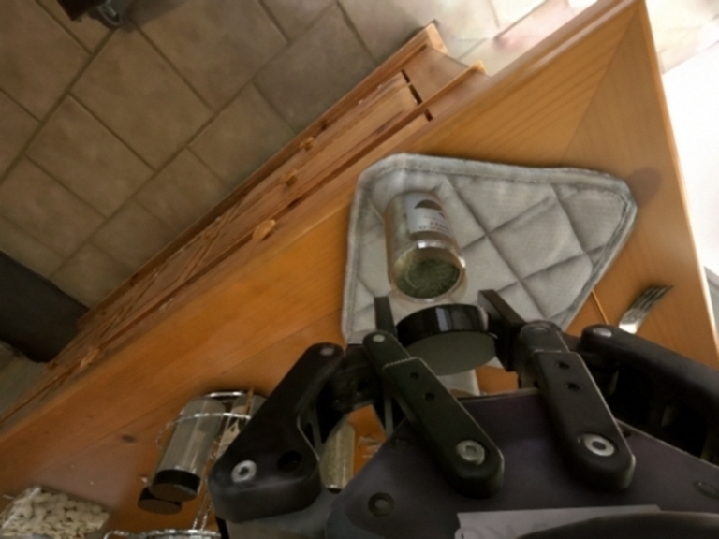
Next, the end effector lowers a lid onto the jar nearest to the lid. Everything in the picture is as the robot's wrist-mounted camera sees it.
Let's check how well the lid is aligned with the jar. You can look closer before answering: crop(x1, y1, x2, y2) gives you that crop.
crop(340, 220, 530, 410)
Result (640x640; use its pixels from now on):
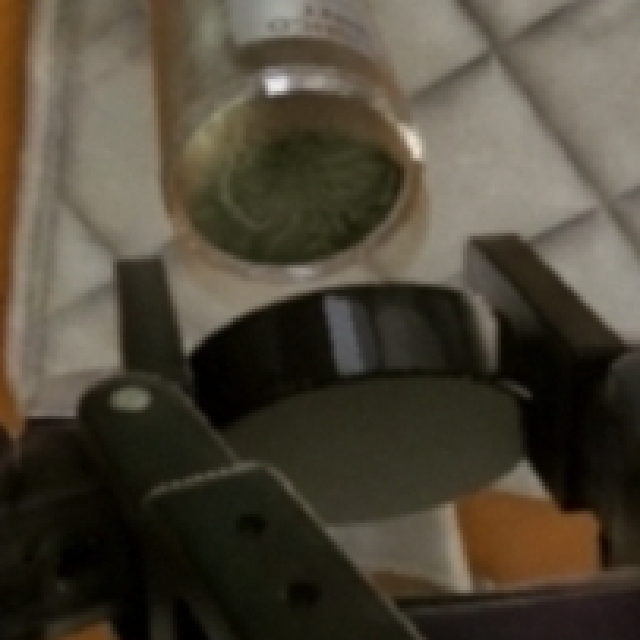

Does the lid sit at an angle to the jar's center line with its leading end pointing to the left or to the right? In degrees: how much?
0°

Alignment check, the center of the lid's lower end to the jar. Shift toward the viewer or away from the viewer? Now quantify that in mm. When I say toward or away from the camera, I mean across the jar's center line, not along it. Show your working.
Leading end at [341, 374], jar at [301, 230]
Gap along the axis ≈ 34.7 mm
Pushed straight on, it lands at [305, 210]
Its miss has a component of 18.5 px toward the viewer
Scale that way ≈ 4.86 px/mm
Offset = 18.5 / 4.86 = 3.8 mm
Final answer: 3.8 mm away

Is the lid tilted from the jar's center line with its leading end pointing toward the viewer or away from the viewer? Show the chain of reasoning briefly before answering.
Leading end at [341, 374]
10 mm back along its center line: [357, 443]
If it were straight, that would be at [354, 432]
The difference has a component of 13.6 px away from the viewer
At about 5.2 px/mm, that's 13.6 / 5.2 = 2.6 mm
Its back end leans asin(2.6 / 10) = 15° that way, so its leading end points toward the viewer
Final answer: toward

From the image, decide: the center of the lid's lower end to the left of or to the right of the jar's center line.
right

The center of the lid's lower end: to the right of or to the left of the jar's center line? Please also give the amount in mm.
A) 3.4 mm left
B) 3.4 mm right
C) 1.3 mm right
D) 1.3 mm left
C
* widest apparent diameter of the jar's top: 258 px
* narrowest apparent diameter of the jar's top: 194 px
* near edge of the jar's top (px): [278, 129]
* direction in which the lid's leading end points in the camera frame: [-0.05, -0.77, 0.63]
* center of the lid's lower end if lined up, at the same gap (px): [336, 394]
